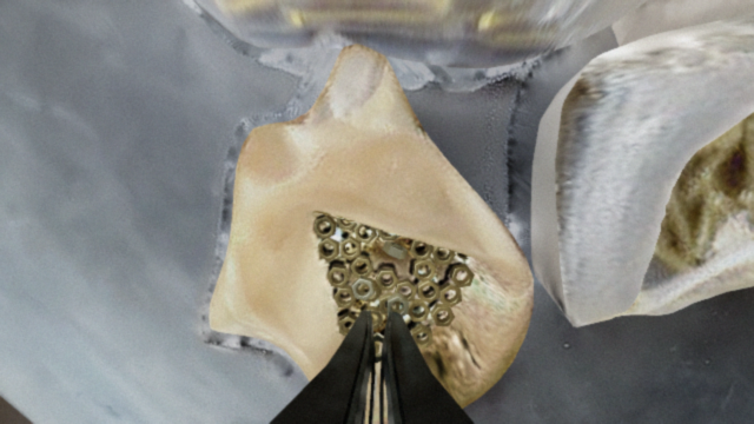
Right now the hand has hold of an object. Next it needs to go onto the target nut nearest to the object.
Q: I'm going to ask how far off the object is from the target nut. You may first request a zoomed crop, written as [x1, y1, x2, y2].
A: [320, 280, 440, 400]
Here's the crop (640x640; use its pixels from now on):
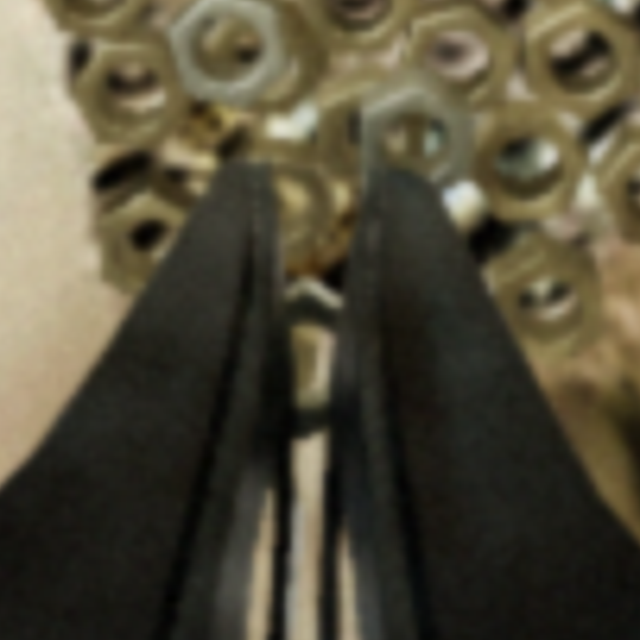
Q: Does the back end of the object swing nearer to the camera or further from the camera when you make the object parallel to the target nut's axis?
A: further
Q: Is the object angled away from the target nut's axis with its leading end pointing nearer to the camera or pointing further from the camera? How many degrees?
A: 17° further
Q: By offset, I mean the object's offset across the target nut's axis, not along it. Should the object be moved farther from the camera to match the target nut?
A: No
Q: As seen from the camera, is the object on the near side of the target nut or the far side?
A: far
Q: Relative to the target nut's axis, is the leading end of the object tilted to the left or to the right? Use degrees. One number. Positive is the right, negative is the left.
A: 0
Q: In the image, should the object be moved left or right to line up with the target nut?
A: Left
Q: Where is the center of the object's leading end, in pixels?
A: x=306, y=349
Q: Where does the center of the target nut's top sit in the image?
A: x=275, y=210
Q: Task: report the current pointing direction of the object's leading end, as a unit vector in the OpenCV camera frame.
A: [0.01, 0.19, 0.98]
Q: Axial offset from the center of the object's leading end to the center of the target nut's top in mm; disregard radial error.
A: 11.2 mm
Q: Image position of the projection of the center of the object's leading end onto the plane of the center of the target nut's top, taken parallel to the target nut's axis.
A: x=313, y=260
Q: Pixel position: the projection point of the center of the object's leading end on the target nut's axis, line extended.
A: x=264, y=293
